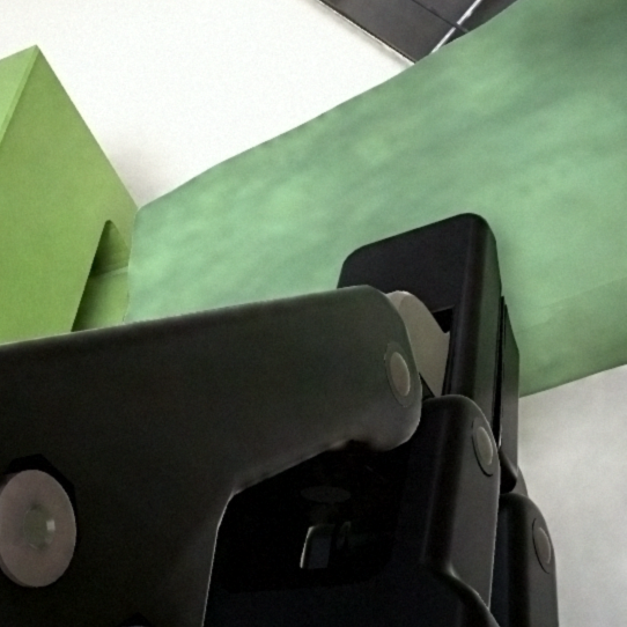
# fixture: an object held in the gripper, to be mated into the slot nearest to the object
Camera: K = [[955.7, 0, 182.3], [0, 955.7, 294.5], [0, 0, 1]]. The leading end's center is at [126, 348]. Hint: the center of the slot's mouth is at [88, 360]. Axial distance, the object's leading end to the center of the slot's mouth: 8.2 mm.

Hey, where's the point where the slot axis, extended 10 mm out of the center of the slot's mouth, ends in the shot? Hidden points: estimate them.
[135, 347]
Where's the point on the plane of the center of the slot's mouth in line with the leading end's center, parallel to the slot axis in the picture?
[88, 359]
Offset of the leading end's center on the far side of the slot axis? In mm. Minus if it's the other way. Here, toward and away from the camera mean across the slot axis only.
-0.1
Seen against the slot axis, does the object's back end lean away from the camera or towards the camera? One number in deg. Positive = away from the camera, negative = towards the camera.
-1.4
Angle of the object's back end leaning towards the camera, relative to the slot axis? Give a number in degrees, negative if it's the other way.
1.4
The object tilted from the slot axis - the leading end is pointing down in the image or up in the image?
down
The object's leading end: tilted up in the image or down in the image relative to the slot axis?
down
